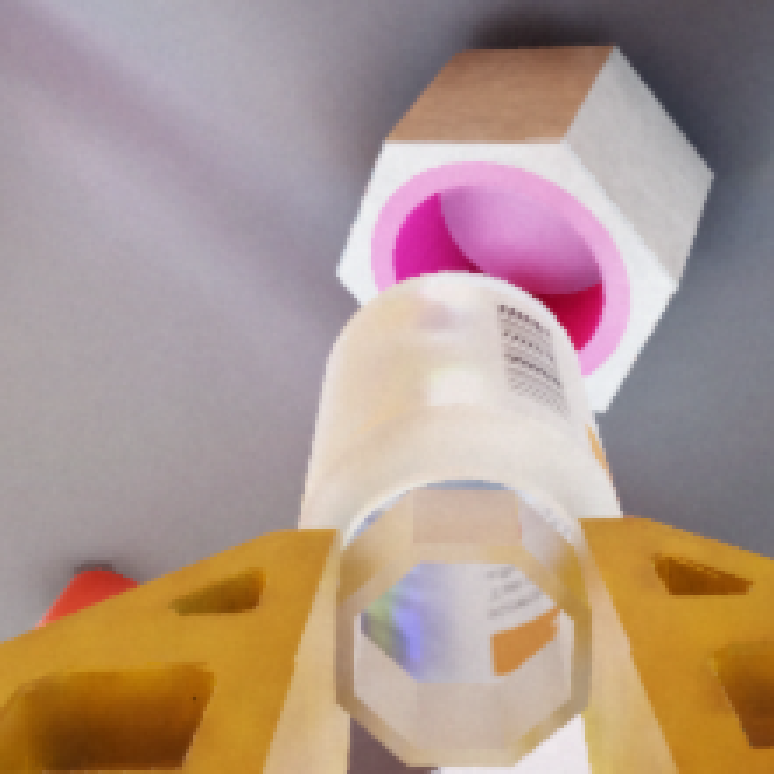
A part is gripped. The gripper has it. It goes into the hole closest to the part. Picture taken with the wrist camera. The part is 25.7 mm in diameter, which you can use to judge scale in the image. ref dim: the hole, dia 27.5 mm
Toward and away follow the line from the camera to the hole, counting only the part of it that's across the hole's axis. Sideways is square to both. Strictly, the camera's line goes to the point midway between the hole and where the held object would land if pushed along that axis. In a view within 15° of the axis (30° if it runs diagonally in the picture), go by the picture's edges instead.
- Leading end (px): (452, 387)
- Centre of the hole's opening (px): (496, 281)
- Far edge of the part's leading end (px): (407, 494)
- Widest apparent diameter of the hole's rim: 222 px
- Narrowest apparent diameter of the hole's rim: 174 px
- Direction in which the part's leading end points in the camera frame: [0.00, -0.25, 0.97]
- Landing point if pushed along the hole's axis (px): (535, 230)

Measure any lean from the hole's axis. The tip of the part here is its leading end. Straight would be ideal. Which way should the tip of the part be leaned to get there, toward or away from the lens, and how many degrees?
Toward the lens, 21°

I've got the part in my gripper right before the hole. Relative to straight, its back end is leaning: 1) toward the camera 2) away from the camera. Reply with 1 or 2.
1

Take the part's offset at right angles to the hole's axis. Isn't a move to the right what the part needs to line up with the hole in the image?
No

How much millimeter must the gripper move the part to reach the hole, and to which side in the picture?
1.3 mm to the left

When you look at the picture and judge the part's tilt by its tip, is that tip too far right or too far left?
The tip is too far left.

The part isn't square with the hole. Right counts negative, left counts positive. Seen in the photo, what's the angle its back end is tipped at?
-13°

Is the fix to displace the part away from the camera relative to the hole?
Yes

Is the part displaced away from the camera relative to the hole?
No
